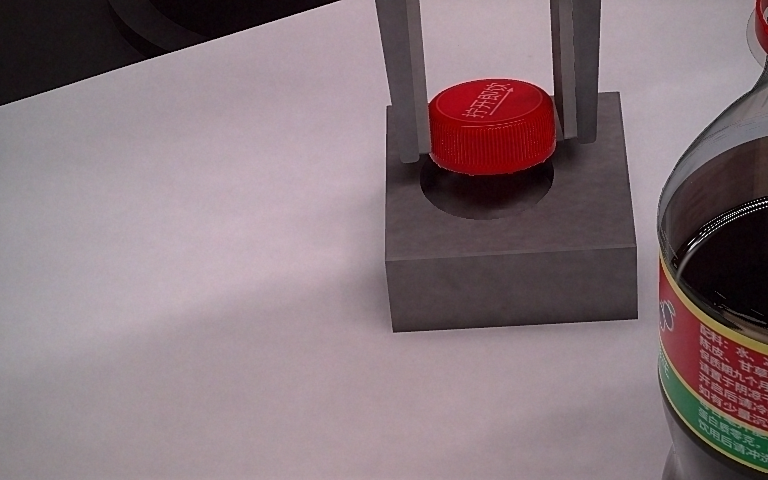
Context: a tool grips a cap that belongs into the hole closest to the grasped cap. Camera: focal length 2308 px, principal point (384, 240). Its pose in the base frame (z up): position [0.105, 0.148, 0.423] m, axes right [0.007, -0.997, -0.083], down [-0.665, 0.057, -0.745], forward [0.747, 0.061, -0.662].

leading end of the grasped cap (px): (492, 149)
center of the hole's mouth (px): (486, 175)
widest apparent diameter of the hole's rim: 135 px
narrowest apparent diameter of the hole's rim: 86 px
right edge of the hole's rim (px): (553, 170)
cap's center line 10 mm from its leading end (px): (489, 110)
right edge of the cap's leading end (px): (555, 145)
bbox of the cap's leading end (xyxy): [429, 123, 555, 176]
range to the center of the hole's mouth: 54.4 cm
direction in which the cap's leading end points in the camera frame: [0.08, 0.89, 0.45]
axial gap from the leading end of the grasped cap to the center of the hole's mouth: 5.4 mm
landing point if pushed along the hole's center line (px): (493, 167)
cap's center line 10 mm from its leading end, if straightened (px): (490, 116)
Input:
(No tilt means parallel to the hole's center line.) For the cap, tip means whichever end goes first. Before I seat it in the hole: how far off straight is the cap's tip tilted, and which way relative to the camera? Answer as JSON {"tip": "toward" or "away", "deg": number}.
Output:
{"tip": "toward", "deg": 15}
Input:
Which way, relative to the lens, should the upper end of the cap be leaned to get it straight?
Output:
Toward the lens
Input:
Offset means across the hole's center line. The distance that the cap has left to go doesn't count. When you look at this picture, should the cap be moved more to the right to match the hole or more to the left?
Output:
left
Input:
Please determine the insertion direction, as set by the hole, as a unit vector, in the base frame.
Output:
[0.00, 0.00, -1.00]
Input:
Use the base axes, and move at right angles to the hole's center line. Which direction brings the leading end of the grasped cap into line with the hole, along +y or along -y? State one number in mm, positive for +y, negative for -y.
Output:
+1.7
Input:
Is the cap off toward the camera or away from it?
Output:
away
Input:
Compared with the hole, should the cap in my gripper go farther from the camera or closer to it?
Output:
It should go closer to the camera.
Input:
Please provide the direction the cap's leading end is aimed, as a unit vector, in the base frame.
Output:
[-0.26, 0.00, -0.97]
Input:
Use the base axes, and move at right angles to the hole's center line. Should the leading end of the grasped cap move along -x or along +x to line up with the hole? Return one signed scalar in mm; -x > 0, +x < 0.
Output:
+2.9
